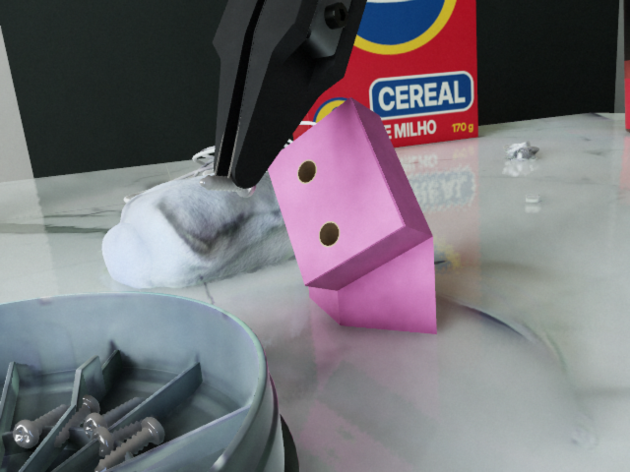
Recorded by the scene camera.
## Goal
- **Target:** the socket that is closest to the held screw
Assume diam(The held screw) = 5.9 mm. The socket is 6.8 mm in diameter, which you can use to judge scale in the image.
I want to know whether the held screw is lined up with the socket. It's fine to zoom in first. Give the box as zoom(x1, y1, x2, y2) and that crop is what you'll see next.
zoom(170, 110, 390, 330)
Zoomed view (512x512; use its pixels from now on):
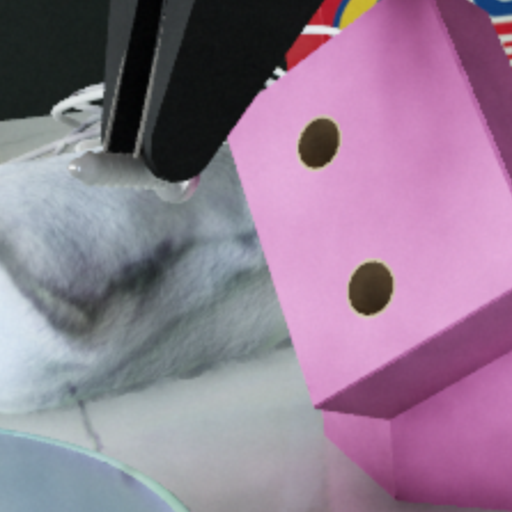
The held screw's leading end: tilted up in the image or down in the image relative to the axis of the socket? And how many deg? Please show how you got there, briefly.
Leading end at (185, 174)
10 mm back along its center line: (112, 170)
If it were straight, that would be at (114, 149)
The difference has a component of 20.0 px down in the image
At about 10.26 px/mm, that's 20.0 / 10.26 = 1.9 mm
Its rear end leans asin(1.9 / 10) = 11° that way, so its leading end points up in the image
So: up, 11 deg
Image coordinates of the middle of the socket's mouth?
(370, 288)
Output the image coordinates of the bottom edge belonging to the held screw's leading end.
(181, 202)
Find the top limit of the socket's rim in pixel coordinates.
(378, 261)
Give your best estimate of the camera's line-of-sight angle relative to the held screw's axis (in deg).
45 deg
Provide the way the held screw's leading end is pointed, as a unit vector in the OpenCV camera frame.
[0.62, -0.03, 0.78]
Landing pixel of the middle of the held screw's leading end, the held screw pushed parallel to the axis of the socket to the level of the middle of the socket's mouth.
(379, 239)
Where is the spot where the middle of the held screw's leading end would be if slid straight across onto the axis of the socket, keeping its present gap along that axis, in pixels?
(173, 232)
